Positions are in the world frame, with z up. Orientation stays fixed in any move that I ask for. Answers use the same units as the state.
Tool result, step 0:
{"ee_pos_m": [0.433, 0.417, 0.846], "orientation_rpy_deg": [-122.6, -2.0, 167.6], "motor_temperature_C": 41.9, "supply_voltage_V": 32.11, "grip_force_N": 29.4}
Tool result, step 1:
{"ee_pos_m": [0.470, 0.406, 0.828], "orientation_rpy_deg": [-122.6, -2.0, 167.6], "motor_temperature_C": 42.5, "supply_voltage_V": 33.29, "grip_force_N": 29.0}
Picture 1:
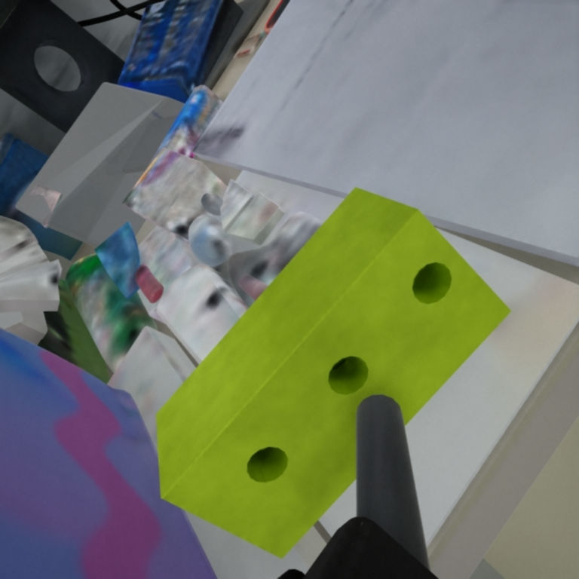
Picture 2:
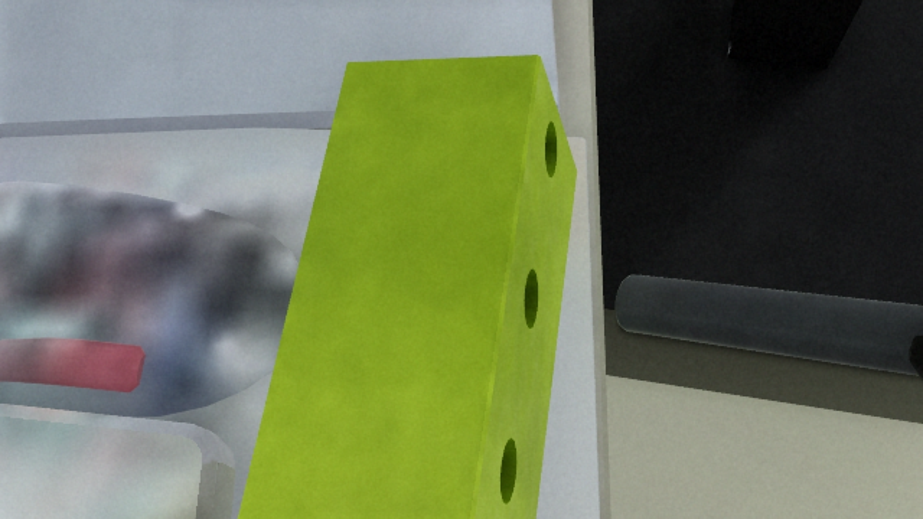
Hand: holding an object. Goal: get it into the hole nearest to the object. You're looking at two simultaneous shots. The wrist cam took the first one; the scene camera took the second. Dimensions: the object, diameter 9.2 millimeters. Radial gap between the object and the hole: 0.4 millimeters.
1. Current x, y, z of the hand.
[0.470, 0.406, 0.828]
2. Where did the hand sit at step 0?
[0.433, 0.417, 0.846]
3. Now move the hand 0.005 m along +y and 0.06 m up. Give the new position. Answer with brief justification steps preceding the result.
Now at [0.470, 0.406, 0.828]
Move by [0.000, 0.005, 0.060]
x: 0.470 + 0.000 = 0.470
y: 0.406 + 0.005 = 0.411
z: 0.828 + 0.060 = 0.888
Answer: [0.470, 0.411, 0.888]
